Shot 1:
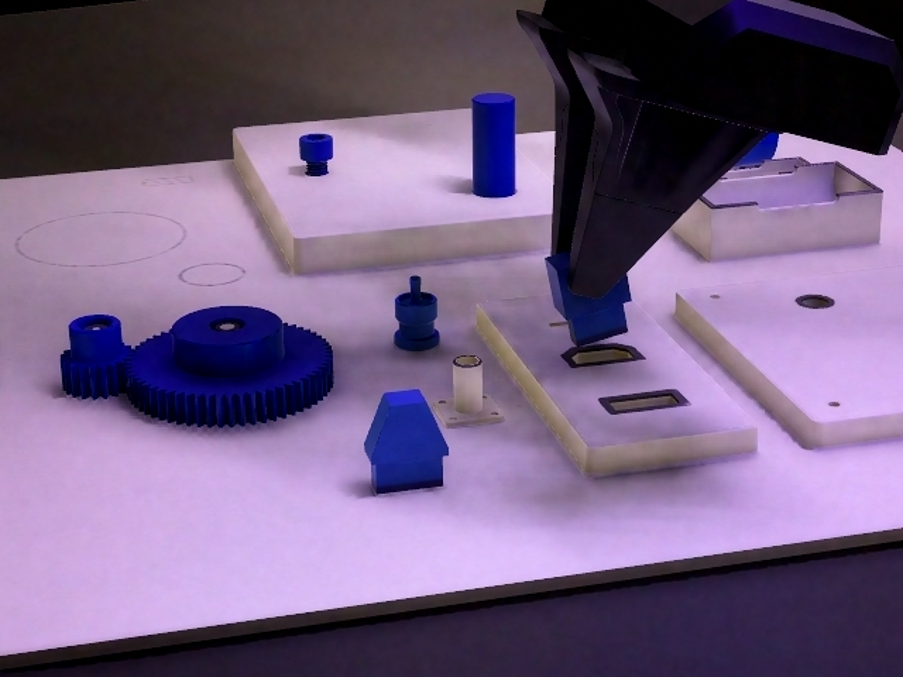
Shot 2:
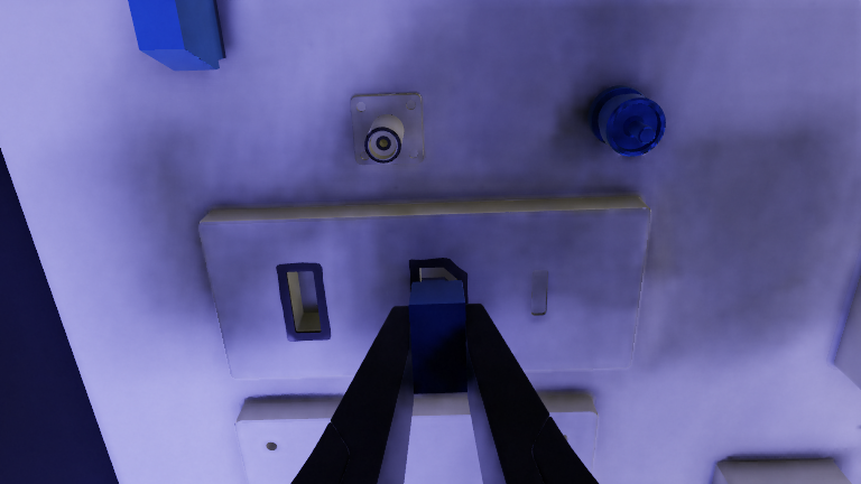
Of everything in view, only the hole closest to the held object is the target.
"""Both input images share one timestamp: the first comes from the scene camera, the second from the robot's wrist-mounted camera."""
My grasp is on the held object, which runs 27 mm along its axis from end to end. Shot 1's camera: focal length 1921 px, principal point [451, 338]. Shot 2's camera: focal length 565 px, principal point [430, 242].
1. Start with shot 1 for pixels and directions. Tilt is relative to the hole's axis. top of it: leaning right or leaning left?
left

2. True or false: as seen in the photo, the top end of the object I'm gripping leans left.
True

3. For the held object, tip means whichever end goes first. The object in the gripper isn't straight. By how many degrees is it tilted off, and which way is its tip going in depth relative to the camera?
3.4°, tip away from the camera

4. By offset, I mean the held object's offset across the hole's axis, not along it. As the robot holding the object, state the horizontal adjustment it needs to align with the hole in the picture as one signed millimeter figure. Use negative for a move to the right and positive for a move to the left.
-0.7 mm
